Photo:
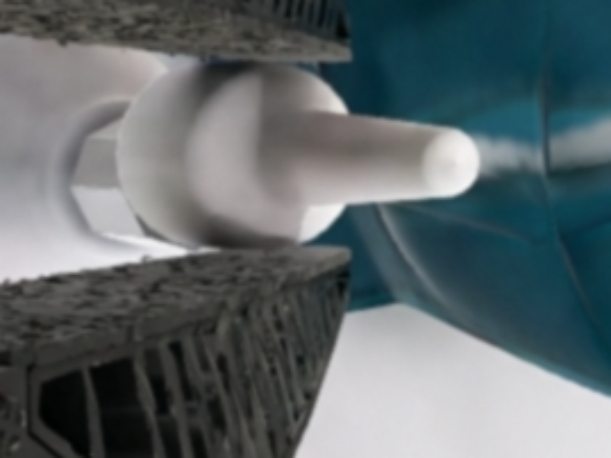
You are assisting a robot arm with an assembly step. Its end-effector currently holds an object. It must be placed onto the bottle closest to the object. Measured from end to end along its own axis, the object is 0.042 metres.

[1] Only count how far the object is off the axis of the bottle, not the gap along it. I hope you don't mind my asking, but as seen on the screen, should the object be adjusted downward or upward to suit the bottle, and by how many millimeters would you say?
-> Downward, 3 mm
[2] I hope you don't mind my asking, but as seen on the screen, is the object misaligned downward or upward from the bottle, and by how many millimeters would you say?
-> Upward, 3 mm
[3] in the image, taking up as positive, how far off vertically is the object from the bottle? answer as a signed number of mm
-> +3 mm
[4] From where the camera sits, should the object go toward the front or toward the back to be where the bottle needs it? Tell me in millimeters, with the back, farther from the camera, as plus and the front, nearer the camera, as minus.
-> +3 mm
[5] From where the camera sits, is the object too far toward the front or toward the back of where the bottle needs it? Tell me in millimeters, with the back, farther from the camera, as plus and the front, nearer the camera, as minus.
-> -3 mm
